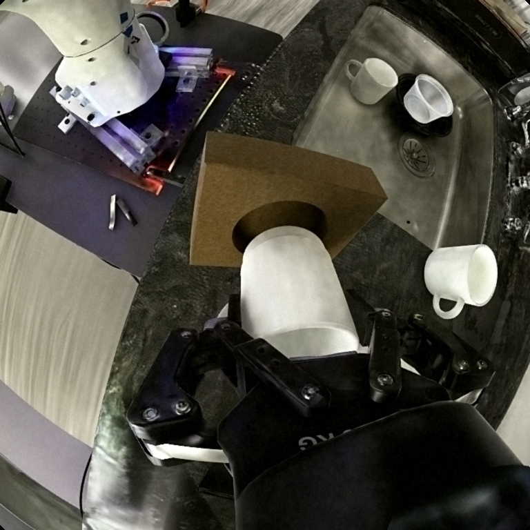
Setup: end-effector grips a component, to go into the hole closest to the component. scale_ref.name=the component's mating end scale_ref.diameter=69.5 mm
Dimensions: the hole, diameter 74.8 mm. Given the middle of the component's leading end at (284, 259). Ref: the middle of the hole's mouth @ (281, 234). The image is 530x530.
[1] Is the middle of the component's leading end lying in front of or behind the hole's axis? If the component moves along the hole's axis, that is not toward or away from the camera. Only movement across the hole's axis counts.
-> Behind
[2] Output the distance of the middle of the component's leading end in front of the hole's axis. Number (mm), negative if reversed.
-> -17.3
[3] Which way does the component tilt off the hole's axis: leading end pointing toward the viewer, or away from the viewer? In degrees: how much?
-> Away, 18°
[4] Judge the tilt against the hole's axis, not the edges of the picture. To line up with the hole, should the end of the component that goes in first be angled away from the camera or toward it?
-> toward
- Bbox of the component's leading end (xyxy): [243, 224, 324, 287]
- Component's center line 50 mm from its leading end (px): (293, 309)
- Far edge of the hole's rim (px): (285, 258)
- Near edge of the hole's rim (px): (274, 202)
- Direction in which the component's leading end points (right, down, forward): [-0.06, -0.67, 0.74]
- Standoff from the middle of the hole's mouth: 12.1 mm
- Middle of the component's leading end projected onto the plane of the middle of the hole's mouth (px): (282, 247)
